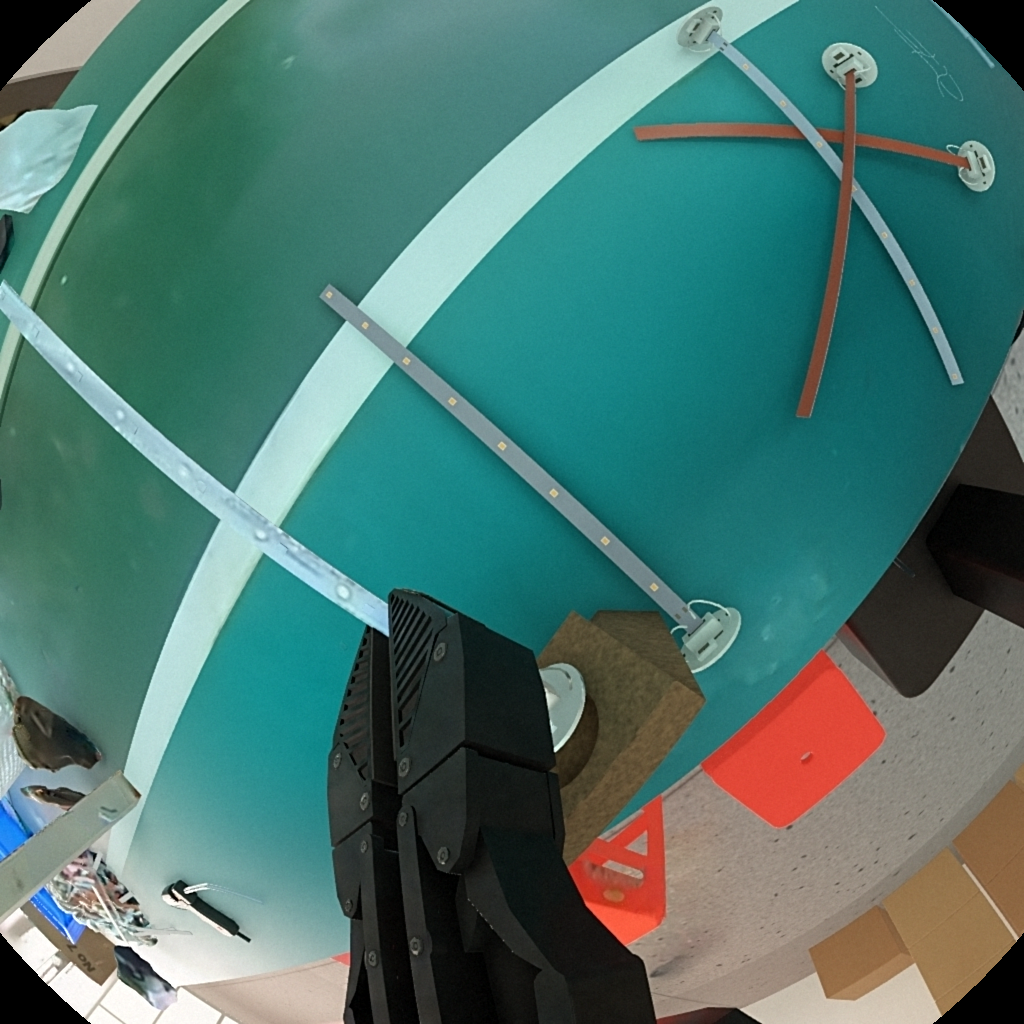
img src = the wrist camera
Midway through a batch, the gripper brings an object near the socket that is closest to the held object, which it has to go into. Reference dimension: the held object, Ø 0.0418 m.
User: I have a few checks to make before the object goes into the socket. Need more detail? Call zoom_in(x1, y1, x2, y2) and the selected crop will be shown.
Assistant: zoom_in(200, 404, 820, 1024)
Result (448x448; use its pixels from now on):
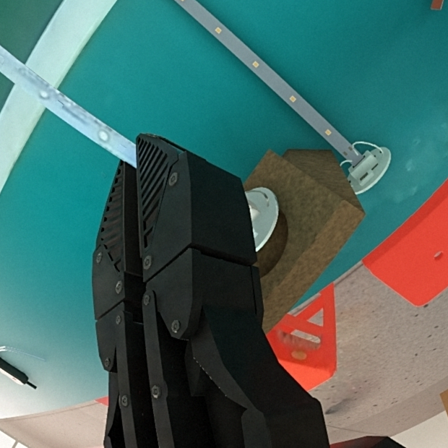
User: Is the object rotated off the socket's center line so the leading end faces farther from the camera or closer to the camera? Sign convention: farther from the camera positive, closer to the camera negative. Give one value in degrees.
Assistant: -5.8
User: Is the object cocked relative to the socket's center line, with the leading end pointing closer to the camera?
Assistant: Yes
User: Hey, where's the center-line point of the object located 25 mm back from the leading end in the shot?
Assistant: x=213, y=203
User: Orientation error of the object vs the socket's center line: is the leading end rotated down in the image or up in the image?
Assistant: Down
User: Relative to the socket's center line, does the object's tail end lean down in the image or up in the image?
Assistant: Up
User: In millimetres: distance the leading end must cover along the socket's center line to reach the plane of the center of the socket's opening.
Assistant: 8.3 mm
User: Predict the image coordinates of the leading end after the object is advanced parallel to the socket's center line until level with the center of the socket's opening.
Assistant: x=259, y=228
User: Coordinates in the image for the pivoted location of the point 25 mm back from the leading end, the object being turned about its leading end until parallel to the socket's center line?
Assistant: x=214, y=206
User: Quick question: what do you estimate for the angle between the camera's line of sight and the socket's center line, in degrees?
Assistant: 47.5
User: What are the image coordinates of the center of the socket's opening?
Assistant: x=253, y=241
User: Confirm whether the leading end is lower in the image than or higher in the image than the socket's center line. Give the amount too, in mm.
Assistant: 7.9 mm higher
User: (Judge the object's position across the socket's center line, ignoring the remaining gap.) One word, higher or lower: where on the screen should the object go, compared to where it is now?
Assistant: lower
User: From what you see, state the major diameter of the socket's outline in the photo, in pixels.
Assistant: 84
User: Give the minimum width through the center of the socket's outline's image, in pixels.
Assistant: 58
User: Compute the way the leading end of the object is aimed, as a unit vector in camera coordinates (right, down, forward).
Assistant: [0.75, 0.60, 0.29]
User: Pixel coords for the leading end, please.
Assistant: x=249, y=223
